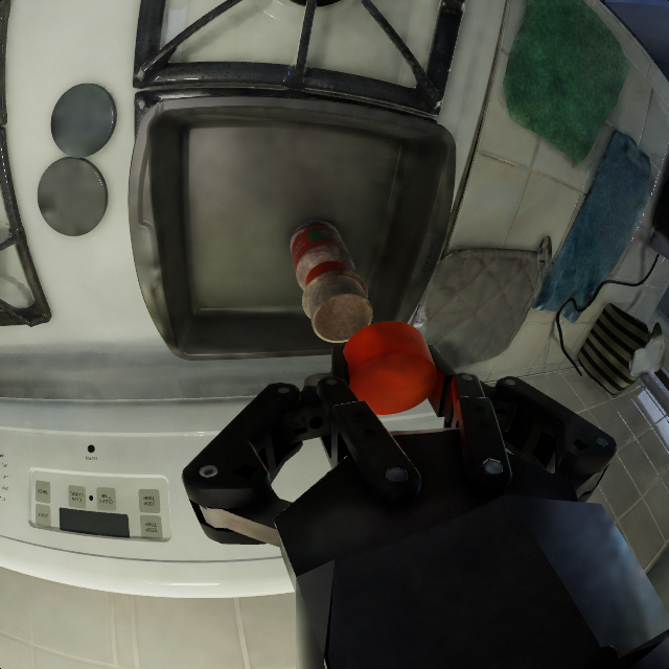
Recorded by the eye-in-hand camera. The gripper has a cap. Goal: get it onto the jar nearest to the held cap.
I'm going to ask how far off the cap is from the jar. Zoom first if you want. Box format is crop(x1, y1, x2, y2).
crop(280, 210, 470, 400)
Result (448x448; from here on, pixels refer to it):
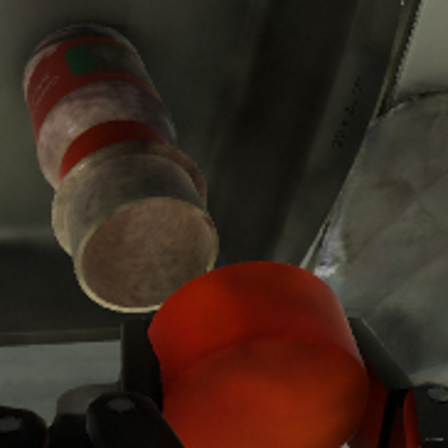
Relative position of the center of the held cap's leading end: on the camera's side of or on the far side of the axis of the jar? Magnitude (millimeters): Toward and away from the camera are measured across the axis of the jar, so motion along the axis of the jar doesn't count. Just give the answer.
camera's side, 6 mm
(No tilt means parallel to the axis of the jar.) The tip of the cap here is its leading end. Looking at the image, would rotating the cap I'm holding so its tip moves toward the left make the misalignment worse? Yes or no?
No
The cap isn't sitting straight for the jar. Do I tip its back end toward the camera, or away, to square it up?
Away
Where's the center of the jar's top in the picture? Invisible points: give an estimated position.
(148, 258)
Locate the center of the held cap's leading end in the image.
(246, 339)
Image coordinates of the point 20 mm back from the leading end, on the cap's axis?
(262, 410)
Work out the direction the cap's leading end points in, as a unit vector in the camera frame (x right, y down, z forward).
[-0.05, -0.65, 0.76]
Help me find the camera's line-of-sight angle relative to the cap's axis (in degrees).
45°
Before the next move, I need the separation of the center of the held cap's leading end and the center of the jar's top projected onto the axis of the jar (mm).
44 mm
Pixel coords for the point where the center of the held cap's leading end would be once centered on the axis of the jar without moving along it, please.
(194, 381)
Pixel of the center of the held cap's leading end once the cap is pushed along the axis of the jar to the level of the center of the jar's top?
(190, 220)
